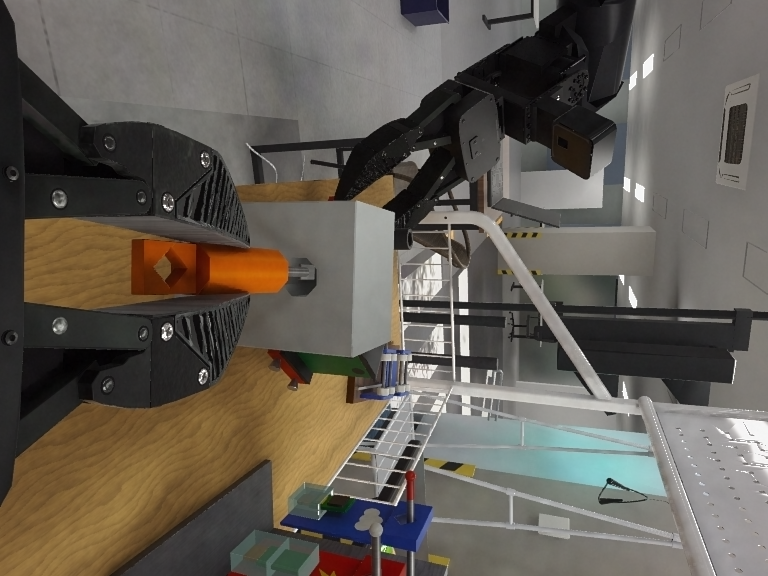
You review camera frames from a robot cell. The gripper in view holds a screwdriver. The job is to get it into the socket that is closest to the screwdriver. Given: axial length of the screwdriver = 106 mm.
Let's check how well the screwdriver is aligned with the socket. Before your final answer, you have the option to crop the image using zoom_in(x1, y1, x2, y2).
zoom_in(200, 160, 380, 340)
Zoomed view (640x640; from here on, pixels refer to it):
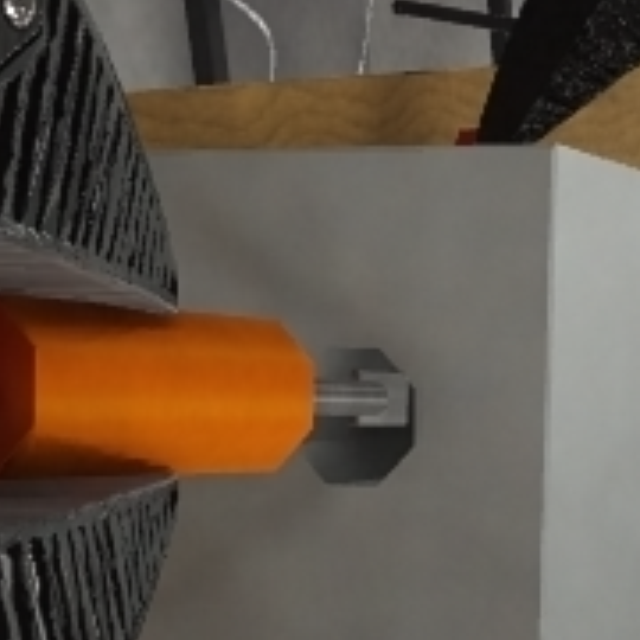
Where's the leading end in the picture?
[404, 399]
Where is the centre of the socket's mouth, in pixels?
[352, 416]
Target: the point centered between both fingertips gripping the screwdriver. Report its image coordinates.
[137, 392]
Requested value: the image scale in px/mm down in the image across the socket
6.6
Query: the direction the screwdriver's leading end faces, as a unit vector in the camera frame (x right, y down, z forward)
[0.41, -0.01, 0.91]
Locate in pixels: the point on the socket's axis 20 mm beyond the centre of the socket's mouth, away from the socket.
[280, 419]
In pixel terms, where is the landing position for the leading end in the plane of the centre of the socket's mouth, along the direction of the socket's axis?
[420, 399]
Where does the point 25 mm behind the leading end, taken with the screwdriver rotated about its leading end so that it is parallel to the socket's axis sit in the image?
[314, 401]
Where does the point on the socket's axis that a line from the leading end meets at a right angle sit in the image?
[334, 416]
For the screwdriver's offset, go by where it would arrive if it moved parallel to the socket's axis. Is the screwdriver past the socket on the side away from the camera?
No
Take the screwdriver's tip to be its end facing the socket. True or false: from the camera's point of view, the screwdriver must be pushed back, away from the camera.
True
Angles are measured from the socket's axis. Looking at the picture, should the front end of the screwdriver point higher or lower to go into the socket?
higher
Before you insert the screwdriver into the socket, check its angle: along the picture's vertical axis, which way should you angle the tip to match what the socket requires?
Up
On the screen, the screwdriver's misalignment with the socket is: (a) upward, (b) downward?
(a) upward
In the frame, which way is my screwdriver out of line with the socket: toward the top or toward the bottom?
top
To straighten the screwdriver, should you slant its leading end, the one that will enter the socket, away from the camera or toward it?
away
